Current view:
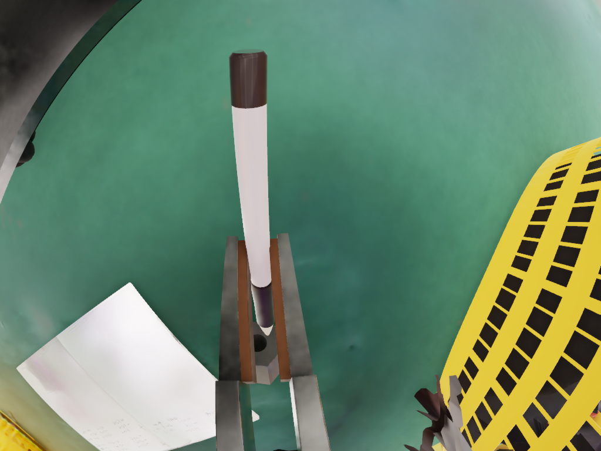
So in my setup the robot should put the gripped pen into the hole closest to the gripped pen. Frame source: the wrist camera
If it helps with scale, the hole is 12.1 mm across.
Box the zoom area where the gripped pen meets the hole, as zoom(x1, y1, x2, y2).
zoom(230, 300, 330, 400)
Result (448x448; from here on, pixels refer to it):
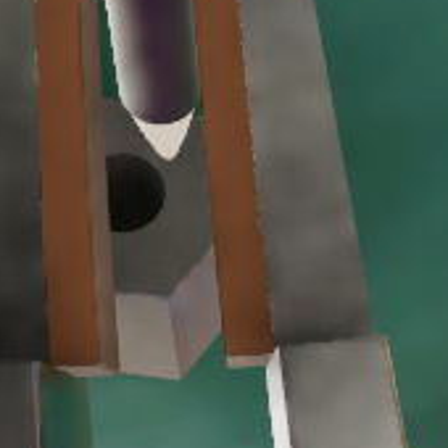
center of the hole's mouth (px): [121, 192]
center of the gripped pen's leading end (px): [169, 159]
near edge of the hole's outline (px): [127, 232]
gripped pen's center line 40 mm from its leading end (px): [150, 5]
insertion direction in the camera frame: [-0.06, 0.72, 0.69]
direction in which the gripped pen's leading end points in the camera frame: [-0.05, 0.71, 0.70]
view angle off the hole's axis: 22°
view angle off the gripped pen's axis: 23°
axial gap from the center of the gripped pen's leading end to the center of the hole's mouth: 18.3 mm
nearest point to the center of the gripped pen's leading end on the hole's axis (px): [111, 141]
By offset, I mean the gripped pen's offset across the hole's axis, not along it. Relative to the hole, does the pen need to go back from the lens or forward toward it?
Back from the lens, 3.5 mm.
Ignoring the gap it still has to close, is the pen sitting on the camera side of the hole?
Yes
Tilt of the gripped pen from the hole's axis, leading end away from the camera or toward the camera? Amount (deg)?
0°
